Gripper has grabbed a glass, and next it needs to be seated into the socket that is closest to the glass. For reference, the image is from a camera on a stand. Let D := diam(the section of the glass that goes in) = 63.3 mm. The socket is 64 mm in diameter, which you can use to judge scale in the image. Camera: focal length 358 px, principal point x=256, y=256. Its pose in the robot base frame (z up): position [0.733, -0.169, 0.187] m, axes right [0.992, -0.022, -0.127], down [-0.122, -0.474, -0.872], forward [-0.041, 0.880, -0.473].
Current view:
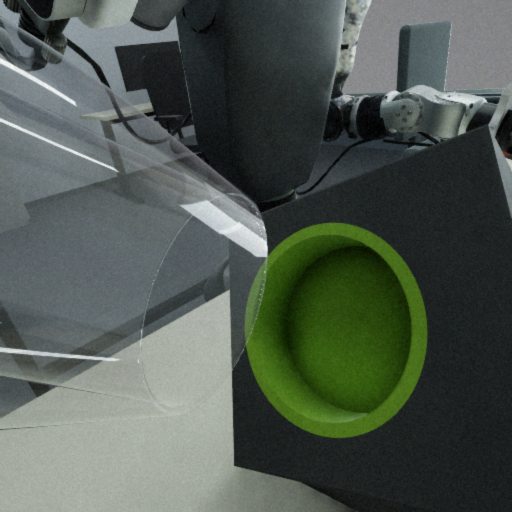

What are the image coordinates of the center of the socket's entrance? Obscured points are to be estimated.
x=318, y=323
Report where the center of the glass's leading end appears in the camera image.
x=193, y=293
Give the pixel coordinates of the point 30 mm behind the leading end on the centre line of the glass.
x=71, y=255
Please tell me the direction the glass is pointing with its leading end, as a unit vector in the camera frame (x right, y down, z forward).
[0.75, 0.33, 0.57]
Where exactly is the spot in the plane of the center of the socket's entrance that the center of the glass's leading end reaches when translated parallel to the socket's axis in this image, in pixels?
x=310, y=306
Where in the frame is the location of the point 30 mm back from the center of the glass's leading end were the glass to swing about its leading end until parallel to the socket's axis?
x=71, y=279
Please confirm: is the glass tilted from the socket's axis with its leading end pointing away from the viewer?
No
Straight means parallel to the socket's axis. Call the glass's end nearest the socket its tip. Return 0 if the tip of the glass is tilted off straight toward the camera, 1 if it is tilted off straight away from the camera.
0
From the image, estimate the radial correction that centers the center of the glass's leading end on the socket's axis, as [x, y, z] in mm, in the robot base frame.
[1.8, -5.8, -3.4]
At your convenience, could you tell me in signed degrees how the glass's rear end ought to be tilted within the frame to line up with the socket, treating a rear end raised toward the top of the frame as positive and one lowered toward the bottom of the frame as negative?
-10°
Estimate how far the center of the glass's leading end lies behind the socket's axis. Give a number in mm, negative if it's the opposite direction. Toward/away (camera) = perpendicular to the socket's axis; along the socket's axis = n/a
3.9
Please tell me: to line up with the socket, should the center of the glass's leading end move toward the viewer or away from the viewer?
Toward
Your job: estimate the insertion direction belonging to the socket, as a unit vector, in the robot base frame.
[0.63, 0.53, -0.57]
